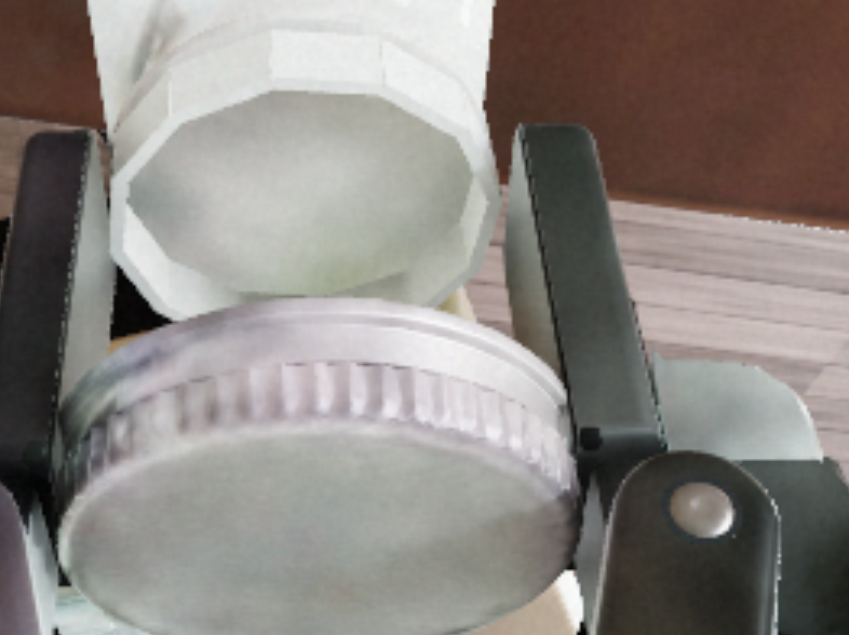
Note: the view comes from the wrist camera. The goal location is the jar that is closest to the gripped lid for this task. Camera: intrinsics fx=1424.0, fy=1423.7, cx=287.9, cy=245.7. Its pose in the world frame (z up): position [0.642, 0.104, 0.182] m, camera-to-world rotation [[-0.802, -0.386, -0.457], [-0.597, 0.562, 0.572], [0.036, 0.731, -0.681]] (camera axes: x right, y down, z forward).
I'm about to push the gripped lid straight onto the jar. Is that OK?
Not yet. Tilt the gripped lid's tail end 4° to the near side, pivoting on its leading end. Then slide it straight on.

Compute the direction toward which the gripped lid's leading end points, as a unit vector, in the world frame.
[0.04, -0.06, -1.00]

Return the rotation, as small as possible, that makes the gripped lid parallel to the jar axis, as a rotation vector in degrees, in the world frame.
[4, 2, 0]

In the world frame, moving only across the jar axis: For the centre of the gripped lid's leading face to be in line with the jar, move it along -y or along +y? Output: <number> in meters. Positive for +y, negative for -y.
-0.0003

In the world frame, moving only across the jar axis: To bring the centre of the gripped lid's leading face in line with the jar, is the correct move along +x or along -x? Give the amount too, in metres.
-x, 0.0002 m

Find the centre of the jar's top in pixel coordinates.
(304, 227)

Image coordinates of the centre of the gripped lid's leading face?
(313, 449)

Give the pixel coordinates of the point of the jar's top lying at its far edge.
(311, 350)

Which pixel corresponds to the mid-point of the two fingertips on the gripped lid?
(310, 180)

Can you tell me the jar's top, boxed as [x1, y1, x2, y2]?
[108, 77, 499, 350]

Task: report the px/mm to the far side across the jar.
7.1

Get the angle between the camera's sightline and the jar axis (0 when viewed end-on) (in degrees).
46°

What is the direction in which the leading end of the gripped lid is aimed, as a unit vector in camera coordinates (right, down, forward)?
[-0.03, -0.78, 0.63]

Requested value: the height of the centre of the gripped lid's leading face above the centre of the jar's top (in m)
0.0259 m

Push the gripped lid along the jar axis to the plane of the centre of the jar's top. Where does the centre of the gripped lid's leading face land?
(300, 228)

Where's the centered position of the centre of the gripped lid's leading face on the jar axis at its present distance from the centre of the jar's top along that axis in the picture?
(317, 448)
